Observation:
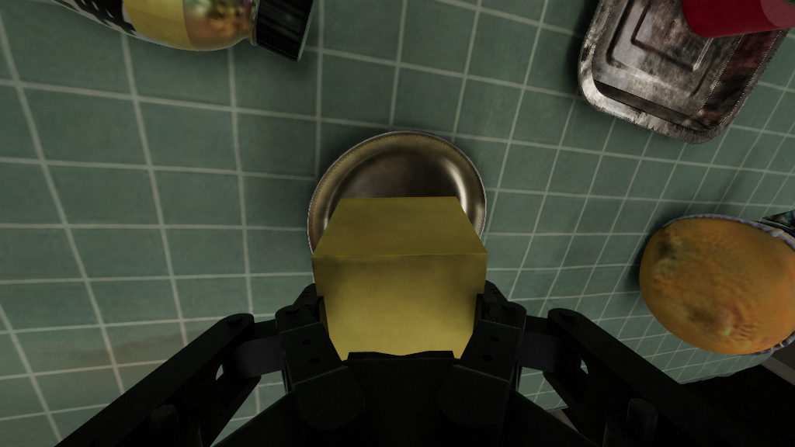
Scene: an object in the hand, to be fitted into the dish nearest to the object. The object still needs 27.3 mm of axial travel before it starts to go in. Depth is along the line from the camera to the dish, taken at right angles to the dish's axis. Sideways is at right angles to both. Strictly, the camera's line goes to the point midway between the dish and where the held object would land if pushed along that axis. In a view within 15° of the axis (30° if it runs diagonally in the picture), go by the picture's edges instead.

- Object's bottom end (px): (398, 247)
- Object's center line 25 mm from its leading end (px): (399, 268)
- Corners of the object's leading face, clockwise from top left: (339, 197), (456, 195), (449, 291), (349, 292)
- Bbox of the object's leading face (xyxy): [339, 195, 456, 292]
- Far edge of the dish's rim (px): (437, 285)
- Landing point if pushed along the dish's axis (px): (389, 230)
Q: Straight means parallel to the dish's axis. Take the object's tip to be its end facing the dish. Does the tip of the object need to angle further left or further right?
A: Further left
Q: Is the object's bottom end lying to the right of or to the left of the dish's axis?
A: Left
